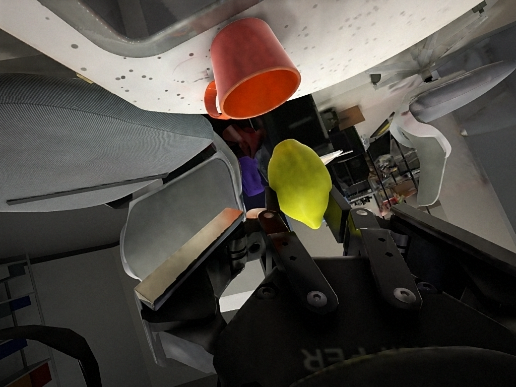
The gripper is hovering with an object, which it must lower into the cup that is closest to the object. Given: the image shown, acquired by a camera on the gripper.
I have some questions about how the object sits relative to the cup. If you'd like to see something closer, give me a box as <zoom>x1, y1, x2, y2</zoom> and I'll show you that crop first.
<zoom>130, 30, 390, 290</zoom>
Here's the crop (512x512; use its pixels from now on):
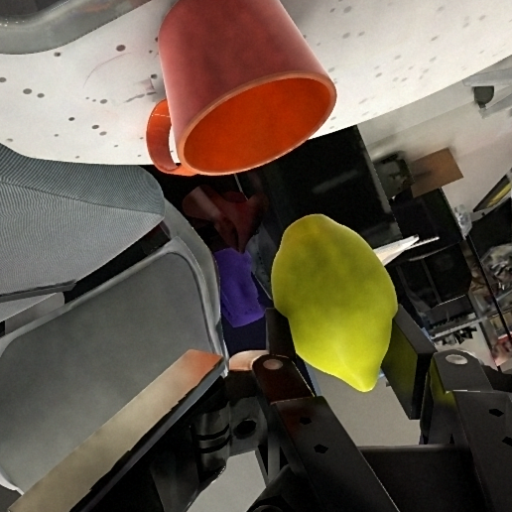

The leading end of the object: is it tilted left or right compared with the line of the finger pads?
left

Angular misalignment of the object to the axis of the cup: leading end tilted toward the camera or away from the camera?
toward

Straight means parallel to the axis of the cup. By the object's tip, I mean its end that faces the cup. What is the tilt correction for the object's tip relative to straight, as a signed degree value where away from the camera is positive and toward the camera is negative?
+4.0°

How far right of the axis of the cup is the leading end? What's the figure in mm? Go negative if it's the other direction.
3.4

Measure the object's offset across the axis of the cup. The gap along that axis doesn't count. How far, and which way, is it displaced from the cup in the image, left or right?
3.4 mm right
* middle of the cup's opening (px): [258, 131]
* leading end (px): [302, 218]
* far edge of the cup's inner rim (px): [269, 160]
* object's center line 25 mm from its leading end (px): [328, 288]
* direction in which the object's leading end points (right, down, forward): [-0.34, -0.94, 0.04]
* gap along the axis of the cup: 34.5 mm
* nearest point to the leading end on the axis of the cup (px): [293, 222]
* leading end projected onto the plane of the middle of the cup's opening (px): [266, 126]
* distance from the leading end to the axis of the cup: 3.5 mm
